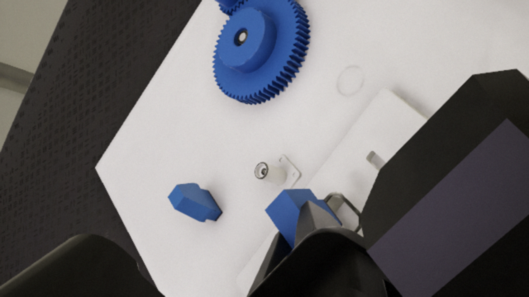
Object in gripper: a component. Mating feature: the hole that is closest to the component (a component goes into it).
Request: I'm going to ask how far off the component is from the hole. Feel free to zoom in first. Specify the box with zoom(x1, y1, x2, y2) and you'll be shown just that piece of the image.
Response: zoom(260, 110, 440, 290)
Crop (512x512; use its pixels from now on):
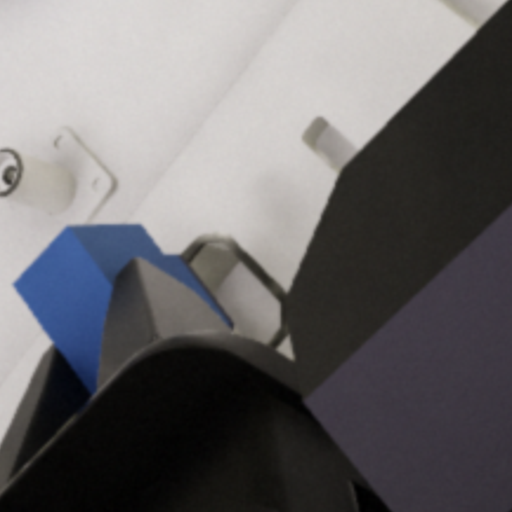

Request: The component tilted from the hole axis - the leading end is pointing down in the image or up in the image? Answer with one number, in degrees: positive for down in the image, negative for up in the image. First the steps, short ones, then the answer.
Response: Leading end at (189, 306)
20 mm back along its center line: (110, 314)
If it were straight, that would be at (102, 281)
The difference has a component of 28.9 px down in the image
At about 7.6 px/mm, that's 28.9 / 7.6 = 3.8 mm
Its tail end leans asin(3.8 / 20) = 11° that way, so its leading end points up in the image
Answer: -11

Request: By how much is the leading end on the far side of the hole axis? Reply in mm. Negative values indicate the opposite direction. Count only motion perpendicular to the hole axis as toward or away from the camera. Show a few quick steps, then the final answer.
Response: Leading end at (189, 306), hole at (227, 300)
Gap along the axis ≈ 15.9 mm
Pushed straight in, it lands at (250, 323)
Its miss has a component of 28.8 px closer to the camera
Scale that way ≈ 5.63 px/mm
Offset = 28.8 / 5.63 = 5.1 mm
Answer: -5.1

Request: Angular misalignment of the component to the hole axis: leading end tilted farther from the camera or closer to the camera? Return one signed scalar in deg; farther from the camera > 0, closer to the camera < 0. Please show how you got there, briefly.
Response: Leading end at (189, 306)
20 mm back along its center line: (110, 314)
If it were straight, that would be at (102, 281)
The difference has a component of 13.8 px closer to the camera
At about 5.95 px/mm, that's 13.8 / 5.95 = 2.3 mm
Its tail end leans asin(2.3 / 20) = 7° that way, so its leading end points farther from the camera
Answer: 7

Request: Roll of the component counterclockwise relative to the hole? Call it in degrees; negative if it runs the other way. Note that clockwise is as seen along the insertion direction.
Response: -10

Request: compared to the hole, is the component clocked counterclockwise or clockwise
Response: clockwise
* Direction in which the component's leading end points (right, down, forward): [0.60, 0.04, 0.80]
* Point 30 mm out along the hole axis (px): (105, 265)
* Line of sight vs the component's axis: 31°
